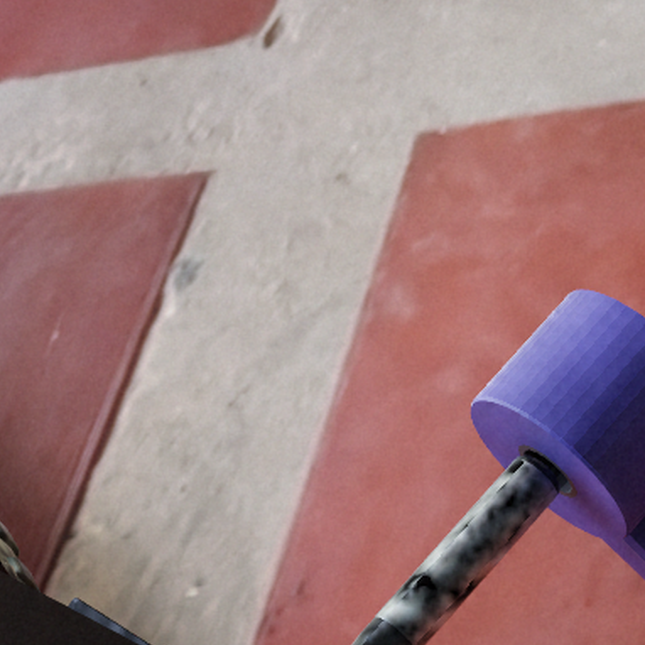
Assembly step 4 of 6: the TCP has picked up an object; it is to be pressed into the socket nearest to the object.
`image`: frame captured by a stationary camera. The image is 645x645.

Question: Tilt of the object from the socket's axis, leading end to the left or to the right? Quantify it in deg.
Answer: 0°
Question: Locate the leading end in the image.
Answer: (542, 470)
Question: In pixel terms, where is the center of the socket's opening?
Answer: (547, 471)
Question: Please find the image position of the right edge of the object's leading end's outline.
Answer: (562, 489)
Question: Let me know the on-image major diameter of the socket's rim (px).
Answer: 61 px
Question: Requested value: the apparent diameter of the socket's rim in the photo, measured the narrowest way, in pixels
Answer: 18 px
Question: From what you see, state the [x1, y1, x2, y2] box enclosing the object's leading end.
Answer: [521, 451, 563, 489]
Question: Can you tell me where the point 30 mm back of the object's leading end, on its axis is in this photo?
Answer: (425, 602)
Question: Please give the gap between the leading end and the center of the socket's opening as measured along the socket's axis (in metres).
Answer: 0.001 m
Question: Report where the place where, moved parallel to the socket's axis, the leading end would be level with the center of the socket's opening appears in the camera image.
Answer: (546, 465)
